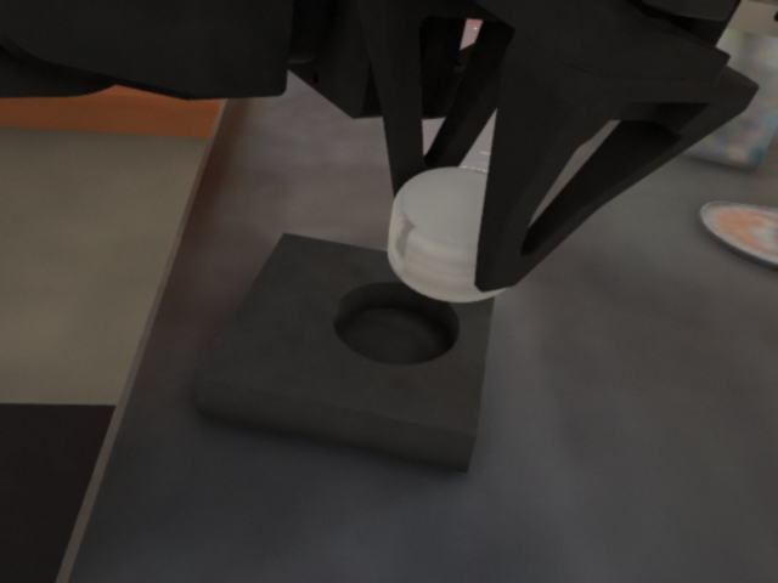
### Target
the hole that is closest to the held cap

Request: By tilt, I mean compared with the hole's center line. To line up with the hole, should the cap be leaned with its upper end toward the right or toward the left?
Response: Its upper end should be leaned toward the right.
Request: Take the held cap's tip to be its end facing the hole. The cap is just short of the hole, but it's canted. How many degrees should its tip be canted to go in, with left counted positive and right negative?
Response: +2°
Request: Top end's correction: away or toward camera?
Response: away
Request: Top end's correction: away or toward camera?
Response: away
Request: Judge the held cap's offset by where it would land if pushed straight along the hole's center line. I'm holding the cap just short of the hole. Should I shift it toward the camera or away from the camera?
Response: I should shift it toward the camera.
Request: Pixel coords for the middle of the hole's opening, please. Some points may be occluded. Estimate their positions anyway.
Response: (396,320)
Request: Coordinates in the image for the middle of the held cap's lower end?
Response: (454,255)
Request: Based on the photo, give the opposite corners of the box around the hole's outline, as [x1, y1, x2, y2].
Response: [332, 282, 459, 364]
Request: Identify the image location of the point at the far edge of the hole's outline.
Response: (403,283)
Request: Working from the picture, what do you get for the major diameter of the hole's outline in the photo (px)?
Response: 128
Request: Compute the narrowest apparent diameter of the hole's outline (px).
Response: 81
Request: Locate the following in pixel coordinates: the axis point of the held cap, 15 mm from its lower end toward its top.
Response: (459,218)
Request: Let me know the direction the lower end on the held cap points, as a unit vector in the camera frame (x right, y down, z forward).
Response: [-0.04, 0.68, 0.73]
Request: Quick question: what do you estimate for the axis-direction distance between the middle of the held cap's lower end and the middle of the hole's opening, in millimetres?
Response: 27.8
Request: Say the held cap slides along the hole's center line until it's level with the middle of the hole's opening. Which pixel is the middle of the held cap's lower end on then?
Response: (442,323)
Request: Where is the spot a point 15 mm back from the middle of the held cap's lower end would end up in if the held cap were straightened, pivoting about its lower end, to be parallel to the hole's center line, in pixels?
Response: (461,214)
